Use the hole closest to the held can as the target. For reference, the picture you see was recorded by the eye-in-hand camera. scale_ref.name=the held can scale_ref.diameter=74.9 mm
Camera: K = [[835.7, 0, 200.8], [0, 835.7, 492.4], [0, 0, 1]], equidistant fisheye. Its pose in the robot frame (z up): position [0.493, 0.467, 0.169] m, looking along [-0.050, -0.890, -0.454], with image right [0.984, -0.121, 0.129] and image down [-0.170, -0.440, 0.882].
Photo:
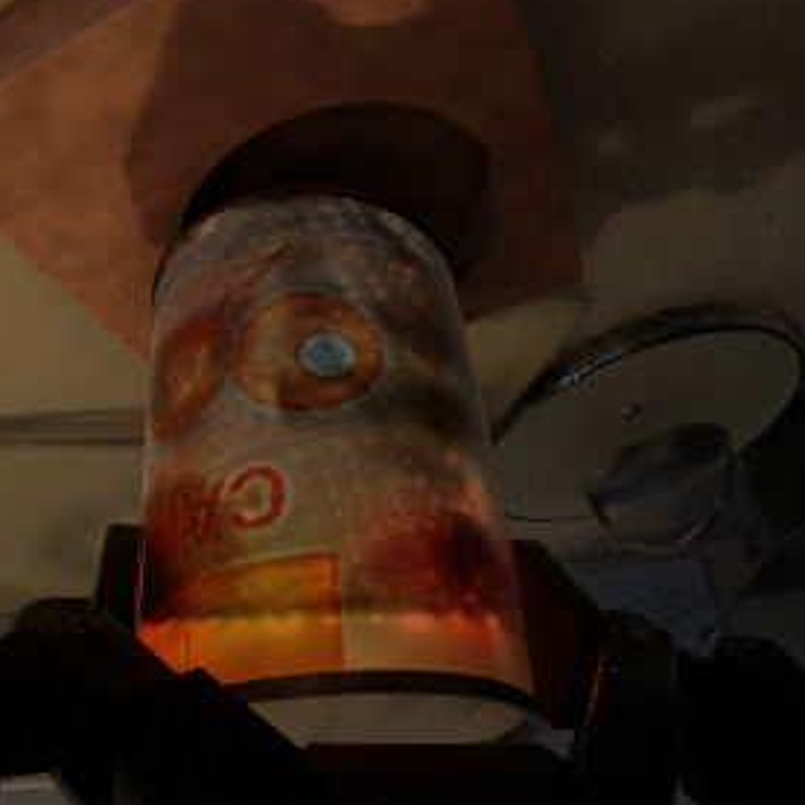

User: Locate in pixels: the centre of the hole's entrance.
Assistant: (344, 234)

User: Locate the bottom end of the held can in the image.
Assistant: (304, 303)

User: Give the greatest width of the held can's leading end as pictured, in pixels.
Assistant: 304 px

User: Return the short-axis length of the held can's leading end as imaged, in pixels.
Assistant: 212 px

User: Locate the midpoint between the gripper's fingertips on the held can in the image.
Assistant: (319, 561)

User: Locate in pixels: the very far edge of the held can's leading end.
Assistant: (332, 393)

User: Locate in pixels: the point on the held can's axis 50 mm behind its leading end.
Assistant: (318, 475)

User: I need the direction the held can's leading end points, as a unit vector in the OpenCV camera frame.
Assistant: [0.01, -0.85, 0.52]

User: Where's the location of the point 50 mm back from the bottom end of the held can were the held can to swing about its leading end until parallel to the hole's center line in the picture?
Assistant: (349, 481)

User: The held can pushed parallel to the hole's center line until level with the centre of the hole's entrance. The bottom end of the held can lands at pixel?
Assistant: (298, 278)

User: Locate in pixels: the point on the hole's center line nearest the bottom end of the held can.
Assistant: (352, 259)

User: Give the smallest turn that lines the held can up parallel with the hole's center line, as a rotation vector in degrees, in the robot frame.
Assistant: [5, 8, 0]

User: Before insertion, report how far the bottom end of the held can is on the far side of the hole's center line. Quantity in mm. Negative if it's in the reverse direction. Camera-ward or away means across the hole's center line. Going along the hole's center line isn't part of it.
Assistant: 11.1

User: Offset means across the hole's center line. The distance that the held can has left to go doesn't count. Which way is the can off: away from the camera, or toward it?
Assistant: away

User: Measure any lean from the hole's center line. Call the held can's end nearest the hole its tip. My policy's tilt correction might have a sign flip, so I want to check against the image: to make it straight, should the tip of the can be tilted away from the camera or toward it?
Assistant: The tip should be tilted toward the camera.

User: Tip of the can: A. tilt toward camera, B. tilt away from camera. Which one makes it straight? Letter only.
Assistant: A

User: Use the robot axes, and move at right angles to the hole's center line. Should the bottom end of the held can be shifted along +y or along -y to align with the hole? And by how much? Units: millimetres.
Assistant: +y, 13.5 mm

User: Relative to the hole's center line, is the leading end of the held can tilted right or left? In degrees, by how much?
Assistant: Right, 6°

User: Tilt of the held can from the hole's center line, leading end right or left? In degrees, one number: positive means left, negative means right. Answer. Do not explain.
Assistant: -6

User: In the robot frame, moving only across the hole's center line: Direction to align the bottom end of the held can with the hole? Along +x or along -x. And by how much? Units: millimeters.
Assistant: +x, 11.9 mm

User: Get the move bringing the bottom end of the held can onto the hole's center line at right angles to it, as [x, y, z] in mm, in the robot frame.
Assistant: [11.9, 13.5, 0.0]
